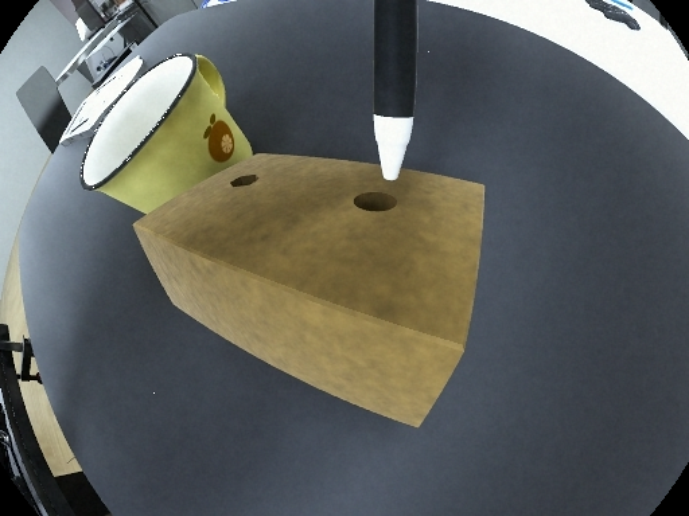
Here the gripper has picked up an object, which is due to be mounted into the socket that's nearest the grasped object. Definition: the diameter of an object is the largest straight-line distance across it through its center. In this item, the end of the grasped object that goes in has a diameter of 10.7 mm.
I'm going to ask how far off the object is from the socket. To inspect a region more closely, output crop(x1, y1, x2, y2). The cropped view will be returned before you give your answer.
crop(250, 30, 500, 280)
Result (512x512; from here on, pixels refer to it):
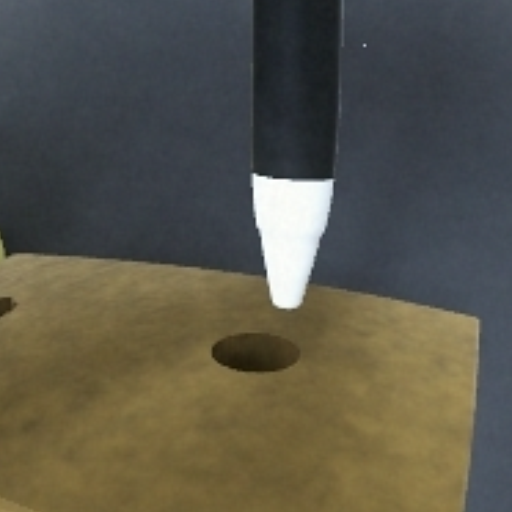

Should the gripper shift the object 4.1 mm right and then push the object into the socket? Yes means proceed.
No. That move goes the wrong way. Move the object 4.1 mm left. Then guide it straight in.

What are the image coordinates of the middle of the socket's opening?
(255, 351)

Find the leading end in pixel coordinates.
(286, 304)

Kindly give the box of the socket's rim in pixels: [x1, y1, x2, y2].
[211, 333, 300, 372]

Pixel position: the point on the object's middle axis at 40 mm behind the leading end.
(297, 8)

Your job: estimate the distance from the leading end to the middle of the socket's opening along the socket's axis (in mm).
7.4 mm

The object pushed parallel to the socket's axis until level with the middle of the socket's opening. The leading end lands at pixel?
(284, 351)

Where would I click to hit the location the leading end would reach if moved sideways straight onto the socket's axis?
(256, 303)

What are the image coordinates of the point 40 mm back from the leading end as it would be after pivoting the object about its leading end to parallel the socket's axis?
(290, 8)

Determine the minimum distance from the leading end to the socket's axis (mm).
4.1 mm
